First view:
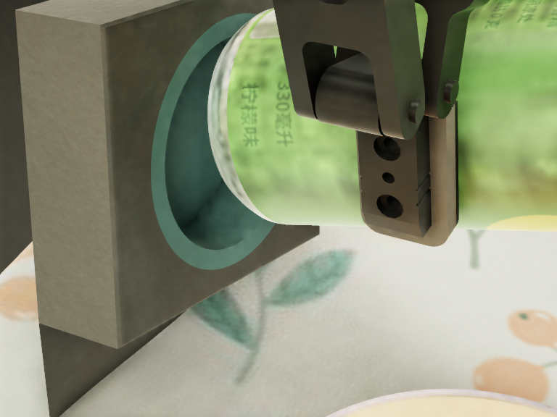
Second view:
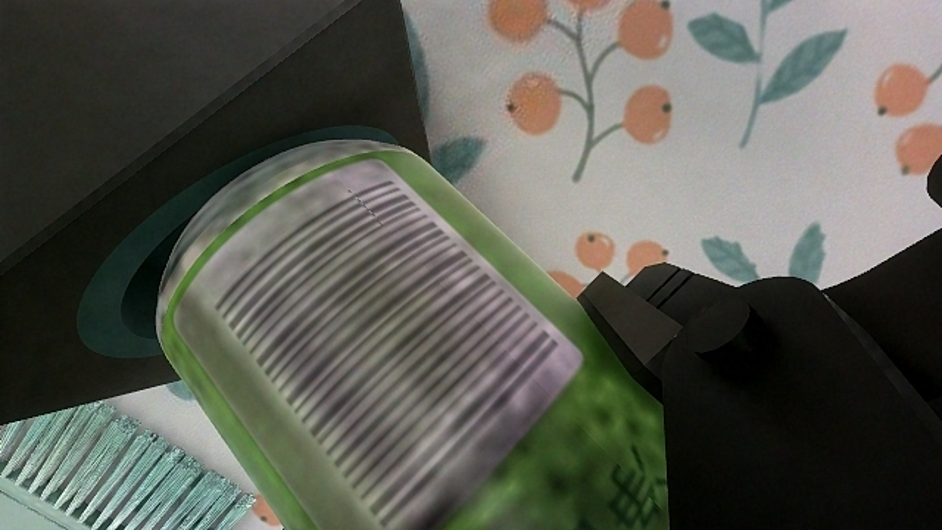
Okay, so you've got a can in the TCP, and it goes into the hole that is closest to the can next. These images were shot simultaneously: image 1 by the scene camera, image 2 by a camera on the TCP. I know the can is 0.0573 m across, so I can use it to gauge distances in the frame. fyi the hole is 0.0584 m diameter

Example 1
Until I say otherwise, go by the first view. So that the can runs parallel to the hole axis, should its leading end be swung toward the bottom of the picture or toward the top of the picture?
up

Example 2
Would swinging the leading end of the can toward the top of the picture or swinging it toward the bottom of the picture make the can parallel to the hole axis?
up

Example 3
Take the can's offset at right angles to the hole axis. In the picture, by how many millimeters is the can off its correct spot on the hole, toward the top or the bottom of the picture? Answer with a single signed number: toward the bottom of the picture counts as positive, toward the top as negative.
-8 mm

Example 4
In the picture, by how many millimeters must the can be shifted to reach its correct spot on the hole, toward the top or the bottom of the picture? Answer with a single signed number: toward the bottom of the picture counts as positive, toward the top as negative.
+8 mm

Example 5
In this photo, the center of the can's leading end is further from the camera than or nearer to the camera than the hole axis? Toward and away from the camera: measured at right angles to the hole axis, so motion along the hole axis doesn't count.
further

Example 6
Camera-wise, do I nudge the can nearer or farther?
nearer

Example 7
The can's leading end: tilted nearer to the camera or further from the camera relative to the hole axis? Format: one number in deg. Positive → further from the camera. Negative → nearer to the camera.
1
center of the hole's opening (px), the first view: [234, 143]
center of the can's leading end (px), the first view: [260, 116]
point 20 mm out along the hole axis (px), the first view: [296, 156]
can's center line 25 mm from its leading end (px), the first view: [340, 114]
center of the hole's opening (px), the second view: [280, 248]
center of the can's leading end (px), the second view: [303, 241]
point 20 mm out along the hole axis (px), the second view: [339, 317]
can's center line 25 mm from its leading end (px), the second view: [382, 329]
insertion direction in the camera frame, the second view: [-0.66, -0.75, 0.07]
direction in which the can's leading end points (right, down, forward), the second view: [-0.69, -0.68, 0.24]
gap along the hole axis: 5 mm
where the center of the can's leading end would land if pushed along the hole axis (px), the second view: [289, 224]
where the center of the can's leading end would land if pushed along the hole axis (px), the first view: [246, 113]
